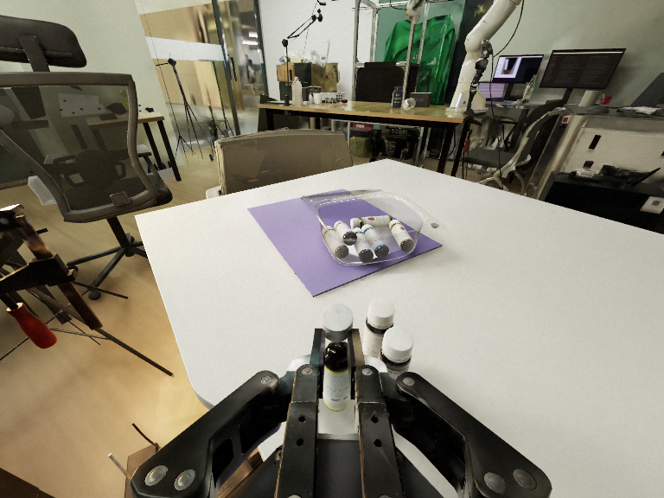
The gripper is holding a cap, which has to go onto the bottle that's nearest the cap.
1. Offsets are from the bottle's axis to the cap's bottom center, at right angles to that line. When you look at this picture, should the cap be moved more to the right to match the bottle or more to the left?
right

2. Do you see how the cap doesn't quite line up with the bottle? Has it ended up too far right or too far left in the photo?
It's ended up too far left.

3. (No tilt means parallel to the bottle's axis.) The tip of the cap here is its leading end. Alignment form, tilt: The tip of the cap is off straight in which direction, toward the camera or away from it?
The tip is off straight by 11° away from the camera.

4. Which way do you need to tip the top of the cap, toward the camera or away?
away
